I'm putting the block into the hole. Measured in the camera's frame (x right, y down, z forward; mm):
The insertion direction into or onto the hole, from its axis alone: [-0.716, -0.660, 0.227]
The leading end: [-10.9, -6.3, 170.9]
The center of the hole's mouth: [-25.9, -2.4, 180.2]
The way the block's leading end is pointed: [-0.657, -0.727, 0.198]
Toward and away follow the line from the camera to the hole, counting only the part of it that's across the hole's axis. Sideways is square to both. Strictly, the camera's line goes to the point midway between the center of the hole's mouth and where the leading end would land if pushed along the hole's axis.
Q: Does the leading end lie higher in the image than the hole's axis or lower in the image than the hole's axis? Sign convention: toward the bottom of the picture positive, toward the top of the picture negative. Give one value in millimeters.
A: -12.6
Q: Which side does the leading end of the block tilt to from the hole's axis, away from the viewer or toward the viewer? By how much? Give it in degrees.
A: Toward, 2°
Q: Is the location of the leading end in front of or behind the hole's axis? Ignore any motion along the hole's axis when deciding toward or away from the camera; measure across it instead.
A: In front
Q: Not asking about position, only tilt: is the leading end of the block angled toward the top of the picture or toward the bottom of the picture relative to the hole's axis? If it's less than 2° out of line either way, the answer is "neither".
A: Up
